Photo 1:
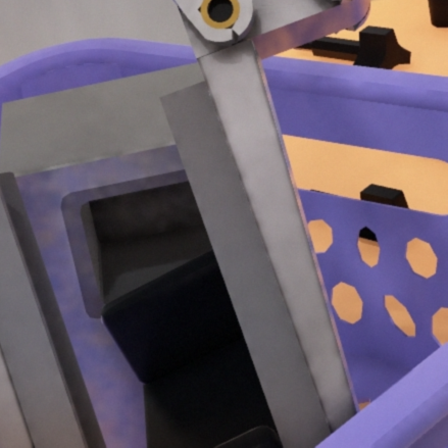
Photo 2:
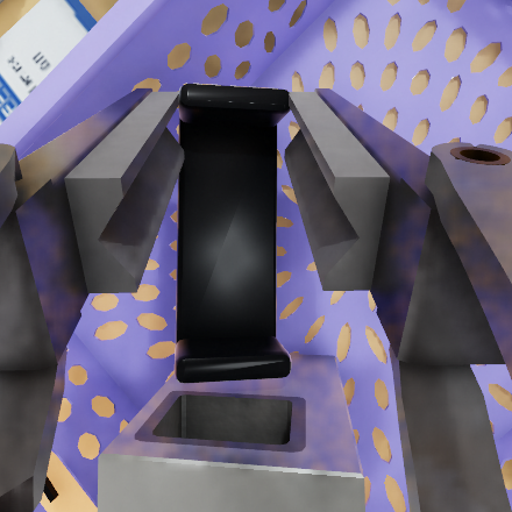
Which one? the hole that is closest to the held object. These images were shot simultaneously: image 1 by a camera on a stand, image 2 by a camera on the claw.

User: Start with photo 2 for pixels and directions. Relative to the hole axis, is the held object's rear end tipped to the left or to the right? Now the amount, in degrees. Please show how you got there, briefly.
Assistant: Leading end at x=229, y=368
50 mm back along its center line: x=231, y=187
If it were straight, that would be at x=229, y=187
The difference has a component of 2.0 px to the right
At about 3.53 px/mm, that's 2.0 / 3.53 = 0.6 mm
Its rear end leans asin(0.6 / 50) = 1° that way, so its leading end points to the left
=> Right, 1°
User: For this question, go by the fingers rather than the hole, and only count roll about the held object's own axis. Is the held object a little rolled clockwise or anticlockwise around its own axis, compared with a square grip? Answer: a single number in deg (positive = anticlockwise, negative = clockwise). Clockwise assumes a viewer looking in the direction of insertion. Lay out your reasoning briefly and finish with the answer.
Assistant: Across its leading end, its midline runs from x=174, y=370 to x=282, y=365
Square in the fingers, that would run from x=175, y=367 to x=283, y=368
So it's rolled about 8° anticlockwise
=> 8
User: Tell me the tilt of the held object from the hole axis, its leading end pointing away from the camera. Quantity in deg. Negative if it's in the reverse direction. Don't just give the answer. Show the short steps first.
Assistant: If it were straight, the held object would be seen about 72° from end-on
It's seen about 71° from end-on
Its rear end leans 72 - 71 = 1° nearer to the camera, so its leading end points further from the camera
=> 1
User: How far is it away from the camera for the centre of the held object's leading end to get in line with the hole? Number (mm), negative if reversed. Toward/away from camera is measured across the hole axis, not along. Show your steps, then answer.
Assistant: Photo 2: leading end at x=229, y=368, hole at x=227, y=416
Photo 1: leading end at x=192, y=314, hole at x=167, y=239
Let g be the gap along the axis, d the offset away from photo 2's camera, and s the offset to the right in photo 2
s ≈ 0.6 mm
In photo 2 it looks 11.8 mm out along the axis: 0.91 g + 0.41 d = 11.8
In photo 1 it looks 14.8 mm out along the axis: 0.42 g + 0.88 d + 0.23 s = 14.8
Solving: g = 7.0 mm, d = 13.3 mm
=> -13.3
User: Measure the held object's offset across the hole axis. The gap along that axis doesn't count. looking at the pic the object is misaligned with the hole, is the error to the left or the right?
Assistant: to the right
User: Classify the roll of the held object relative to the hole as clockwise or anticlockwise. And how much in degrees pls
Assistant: Anticlockwise, 17°
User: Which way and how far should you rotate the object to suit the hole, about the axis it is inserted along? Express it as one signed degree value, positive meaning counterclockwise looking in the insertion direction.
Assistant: -17°
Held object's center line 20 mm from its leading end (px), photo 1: x=198, y=363
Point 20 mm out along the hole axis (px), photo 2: x=227, y=332
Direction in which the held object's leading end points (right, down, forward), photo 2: [-0.01, 1.00, -0.05]
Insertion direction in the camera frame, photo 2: [0.01, 1.00, -0.07]
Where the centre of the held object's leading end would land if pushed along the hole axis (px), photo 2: x=229, y=394
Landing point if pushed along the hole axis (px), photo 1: x=190, y=298
